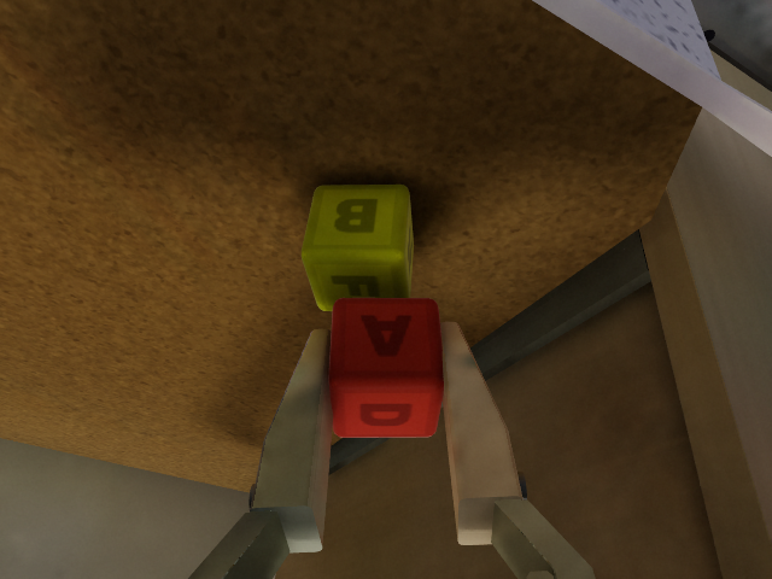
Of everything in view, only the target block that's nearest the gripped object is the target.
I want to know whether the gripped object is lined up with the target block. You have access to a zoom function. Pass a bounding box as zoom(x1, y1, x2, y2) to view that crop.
zoom(240, 200, 530, 490)
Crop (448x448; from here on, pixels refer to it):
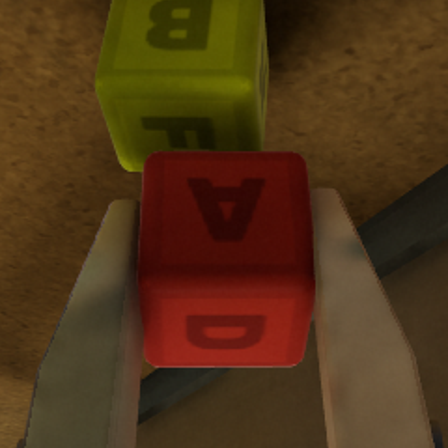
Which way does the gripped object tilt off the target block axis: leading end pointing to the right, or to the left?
Left
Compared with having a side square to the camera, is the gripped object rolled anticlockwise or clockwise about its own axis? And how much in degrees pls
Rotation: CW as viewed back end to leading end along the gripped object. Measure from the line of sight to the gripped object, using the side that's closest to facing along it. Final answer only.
Clockwise, 2.3°
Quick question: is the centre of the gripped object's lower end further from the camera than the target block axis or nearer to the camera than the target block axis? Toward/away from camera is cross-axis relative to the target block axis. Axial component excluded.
Further
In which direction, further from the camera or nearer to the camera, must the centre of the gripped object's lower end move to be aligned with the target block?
Nearer
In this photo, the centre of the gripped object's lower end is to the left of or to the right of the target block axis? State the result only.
Right
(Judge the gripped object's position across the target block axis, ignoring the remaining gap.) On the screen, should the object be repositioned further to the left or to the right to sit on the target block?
It should be repositioned further to the left.
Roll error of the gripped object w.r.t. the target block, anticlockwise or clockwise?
Clockwise
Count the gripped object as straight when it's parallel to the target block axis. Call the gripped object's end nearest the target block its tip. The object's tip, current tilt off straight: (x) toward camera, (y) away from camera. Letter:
y
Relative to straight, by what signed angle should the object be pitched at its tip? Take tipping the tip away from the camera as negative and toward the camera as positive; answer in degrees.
+6.3°
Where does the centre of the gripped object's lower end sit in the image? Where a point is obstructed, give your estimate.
[223, 194]
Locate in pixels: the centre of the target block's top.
[180, 135]
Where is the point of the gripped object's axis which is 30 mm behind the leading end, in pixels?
[226, 312]
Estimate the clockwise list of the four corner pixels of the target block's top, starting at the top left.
[94, 89], [248, 89], [258, 177], [122, 174]
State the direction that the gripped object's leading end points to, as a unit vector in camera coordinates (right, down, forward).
[-0.02, -0.75, 0.66]
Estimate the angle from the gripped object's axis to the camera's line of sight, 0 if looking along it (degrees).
52.0°
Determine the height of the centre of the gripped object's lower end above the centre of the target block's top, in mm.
8.7 mm
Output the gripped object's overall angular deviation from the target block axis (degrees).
8.1°
